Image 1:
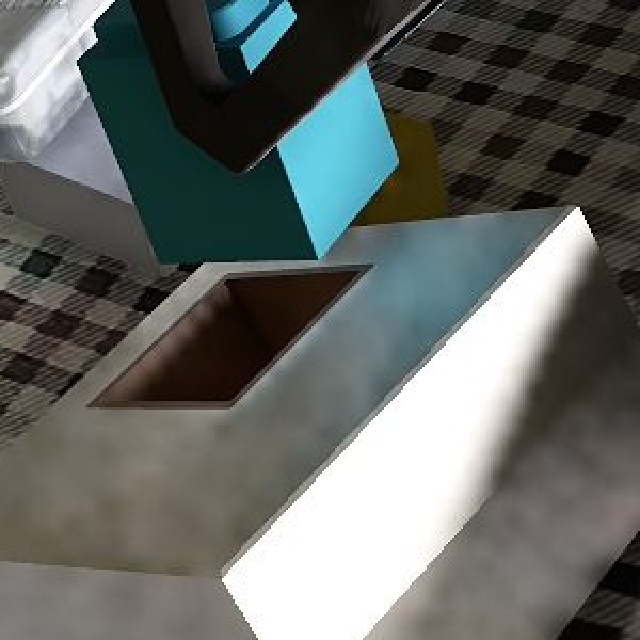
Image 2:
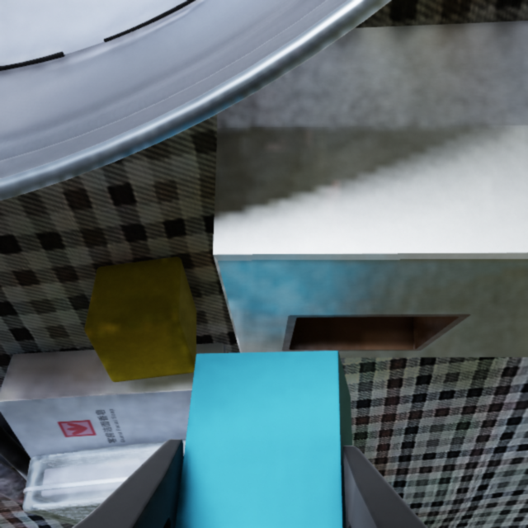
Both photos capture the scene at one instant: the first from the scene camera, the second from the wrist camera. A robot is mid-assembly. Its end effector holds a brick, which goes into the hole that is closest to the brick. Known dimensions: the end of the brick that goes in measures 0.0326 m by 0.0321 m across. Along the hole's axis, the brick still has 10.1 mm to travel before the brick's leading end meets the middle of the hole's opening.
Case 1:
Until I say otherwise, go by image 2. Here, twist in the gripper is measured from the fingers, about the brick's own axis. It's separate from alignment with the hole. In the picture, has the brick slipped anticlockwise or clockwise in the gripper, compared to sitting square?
anticlockwise
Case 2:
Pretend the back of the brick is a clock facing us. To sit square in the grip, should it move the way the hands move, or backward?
It should move the way the hands move, 14°.
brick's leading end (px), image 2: [278, 375]
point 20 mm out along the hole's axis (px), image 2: [369, 419]
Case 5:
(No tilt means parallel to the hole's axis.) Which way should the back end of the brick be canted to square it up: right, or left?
It should be canted right.
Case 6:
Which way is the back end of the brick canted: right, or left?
It's canted left.
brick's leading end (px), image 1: [280, 213]
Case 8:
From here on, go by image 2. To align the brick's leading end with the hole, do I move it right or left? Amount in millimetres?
right, 21.0 mm
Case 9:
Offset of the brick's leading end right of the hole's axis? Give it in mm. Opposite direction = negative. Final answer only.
-21.0
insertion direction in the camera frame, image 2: [0.00, -0.94, 0.35]
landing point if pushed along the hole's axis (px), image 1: [307, 262]
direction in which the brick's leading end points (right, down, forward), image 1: [0.34, 0.82, 0.46]
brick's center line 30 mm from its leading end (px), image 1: [224, 54]
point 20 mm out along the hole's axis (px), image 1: [170, 237]
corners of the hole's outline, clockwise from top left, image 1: [95, 403], [226, 279], [364, 268], [230, 401]
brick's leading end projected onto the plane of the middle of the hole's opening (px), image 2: [278, 334]
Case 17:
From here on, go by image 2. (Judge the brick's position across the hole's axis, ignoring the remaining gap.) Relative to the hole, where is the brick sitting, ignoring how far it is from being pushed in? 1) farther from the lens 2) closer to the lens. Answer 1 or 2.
2
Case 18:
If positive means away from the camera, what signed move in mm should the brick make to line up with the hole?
+2.9 mm
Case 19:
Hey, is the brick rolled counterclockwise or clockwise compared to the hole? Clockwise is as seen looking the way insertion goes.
counterclockwise
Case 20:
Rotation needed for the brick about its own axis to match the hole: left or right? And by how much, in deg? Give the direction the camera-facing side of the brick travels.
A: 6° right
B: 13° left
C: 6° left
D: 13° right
D
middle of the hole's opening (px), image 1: [228, 336]
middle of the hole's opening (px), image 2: [363, 335]
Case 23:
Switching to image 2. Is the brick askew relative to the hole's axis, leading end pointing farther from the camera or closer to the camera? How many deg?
farther, 10°
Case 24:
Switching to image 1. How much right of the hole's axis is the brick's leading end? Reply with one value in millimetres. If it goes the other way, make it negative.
+17.7
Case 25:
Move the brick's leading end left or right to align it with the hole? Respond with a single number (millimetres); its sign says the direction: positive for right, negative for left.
-17.7
